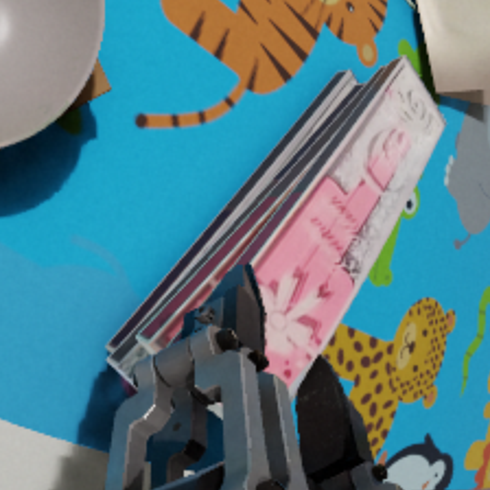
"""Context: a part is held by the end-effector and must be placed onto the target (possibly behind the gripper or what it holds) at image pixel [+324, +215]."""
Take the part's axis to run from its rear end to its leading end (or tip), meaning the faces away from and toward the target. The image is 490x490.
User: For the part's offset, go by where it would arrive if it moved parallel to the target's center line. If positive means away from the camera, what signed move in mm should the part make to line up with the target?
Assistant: +10 mm
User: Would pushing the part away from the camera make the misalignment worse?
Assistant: No
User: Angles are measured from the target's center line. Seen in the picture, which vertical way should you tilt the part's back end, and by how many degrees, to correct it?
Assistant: Down, 10°
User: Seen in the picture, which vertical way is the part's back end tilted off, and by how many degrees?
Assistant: Up, 10°
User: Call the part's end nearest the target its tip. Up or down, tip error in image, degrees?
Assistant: Down 10°
